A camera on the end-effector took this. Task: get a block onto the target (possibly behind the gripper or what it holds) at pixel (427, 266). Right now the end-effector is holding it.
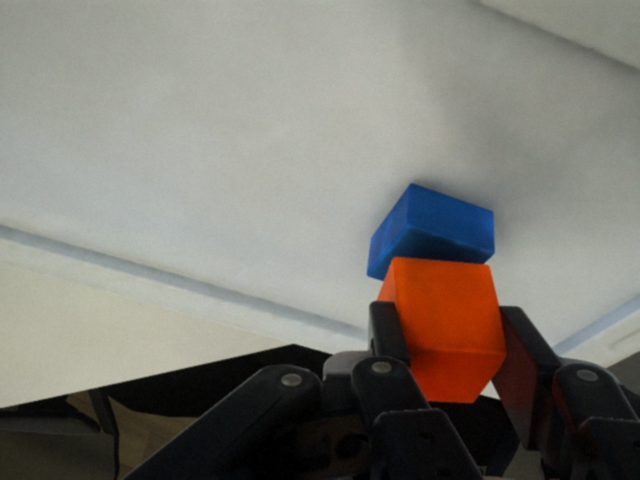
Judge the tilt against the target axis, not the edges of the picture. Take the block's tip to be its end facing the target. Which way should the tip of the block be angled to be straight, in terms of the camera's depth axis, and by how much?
Toward the camera, 4°
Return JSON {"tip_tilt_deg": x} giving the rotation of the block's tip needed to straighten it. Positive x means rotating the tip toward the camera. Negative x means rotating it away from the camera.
{"tip_tilt_deg": 4}
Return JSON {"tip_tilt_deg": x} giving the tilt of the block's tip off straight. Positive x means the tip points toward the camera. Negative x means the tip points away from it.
{"tip_tilt_deg": -4}
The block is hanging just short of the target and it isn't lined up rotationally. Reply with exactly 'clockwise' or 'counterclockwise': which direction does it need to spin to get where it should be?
clockwise
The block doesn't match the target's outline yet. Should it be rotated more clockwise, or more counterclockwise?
It should be rotated more clockwise.
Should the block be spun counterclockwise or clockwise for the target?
Clockwise
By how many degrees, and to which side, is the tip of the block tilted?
9° to the left
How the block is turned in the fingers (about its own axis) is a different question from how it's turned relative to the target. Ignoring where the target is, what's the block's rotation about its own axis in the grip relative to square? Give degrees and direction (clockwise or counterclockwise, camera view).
8° clockwise
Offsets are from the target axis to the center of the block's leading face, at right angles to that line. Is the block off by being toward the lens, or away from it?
Toward the lens, 3.3 mm.
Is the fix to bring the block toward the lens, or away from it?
Away from the lens, 3.3 mm.
